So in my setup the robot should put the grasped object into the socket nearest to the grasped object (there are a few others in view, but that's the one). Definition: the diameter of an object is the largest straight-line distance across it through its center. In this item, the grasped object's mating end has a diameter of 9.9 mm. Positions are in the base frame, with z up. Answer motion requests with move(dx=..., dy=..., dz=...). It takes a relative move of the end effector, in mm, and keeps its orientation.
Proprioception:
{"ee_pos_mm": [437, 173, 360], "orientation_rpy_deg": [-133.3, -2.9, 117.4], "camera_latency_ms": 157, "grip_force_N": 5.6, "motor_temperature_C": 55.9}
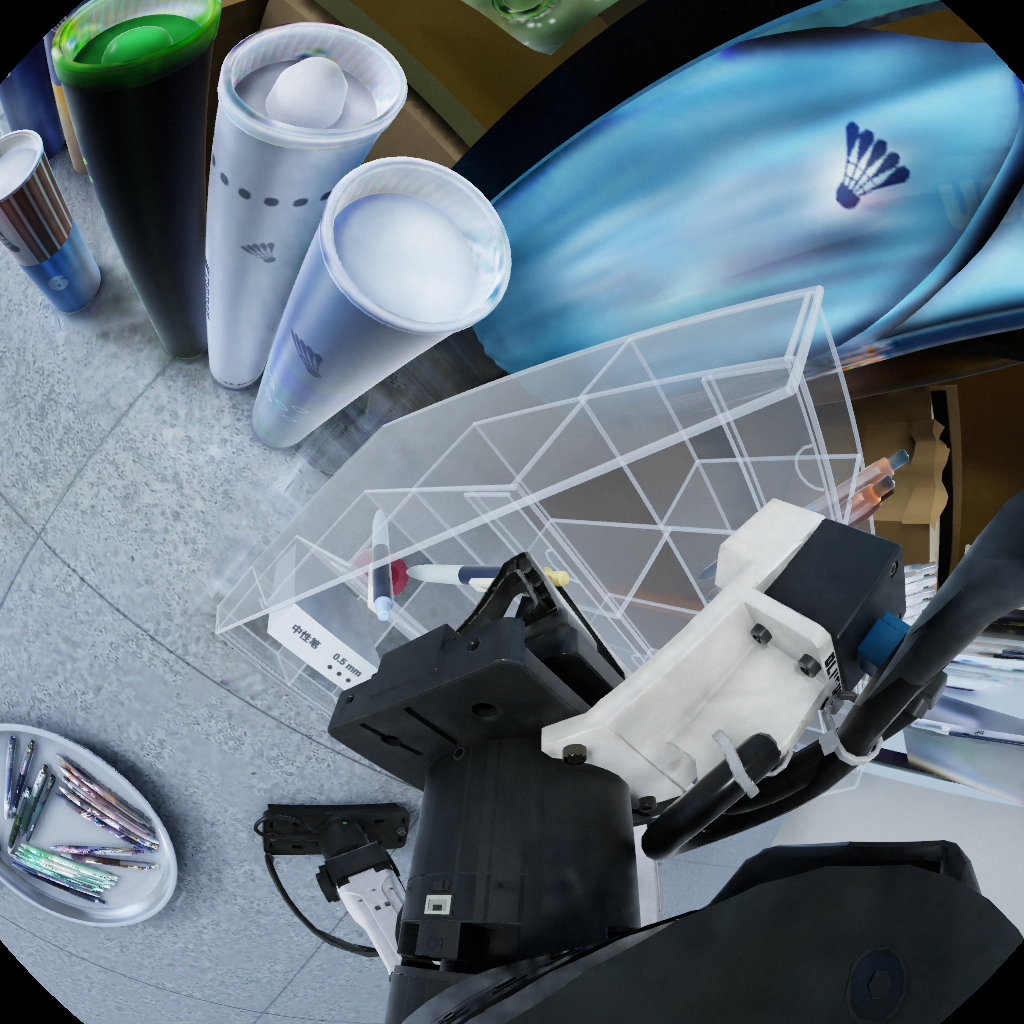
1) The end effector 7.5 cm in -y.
move(dx=0, dy=-75, dz=0)

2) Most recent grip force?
5.6 N
